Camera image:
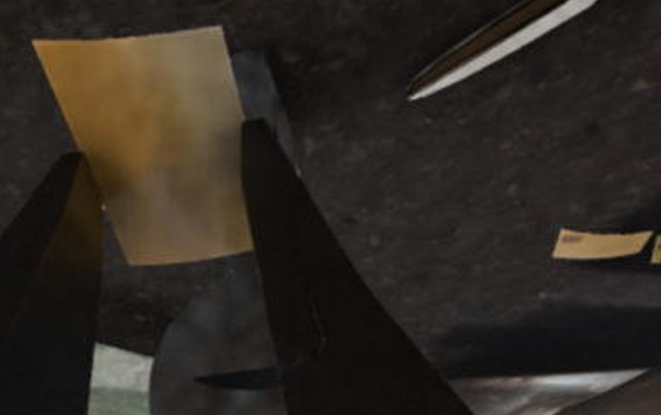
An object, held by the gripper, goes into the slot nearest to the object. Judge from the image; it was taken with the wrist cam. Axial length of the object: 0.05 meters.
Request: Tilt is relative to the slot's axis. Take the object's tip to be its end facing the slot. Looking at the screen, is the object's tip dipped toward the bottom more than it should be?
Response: Yes
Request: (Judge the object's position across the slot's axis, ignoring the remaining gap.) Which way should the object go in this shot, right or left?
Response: It should go right.
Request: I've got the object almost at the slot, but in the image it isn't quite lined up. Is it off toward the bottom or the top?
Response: top
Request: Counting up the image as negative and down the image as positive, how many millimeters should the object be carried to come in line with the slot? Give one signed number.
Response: +15.5 mm
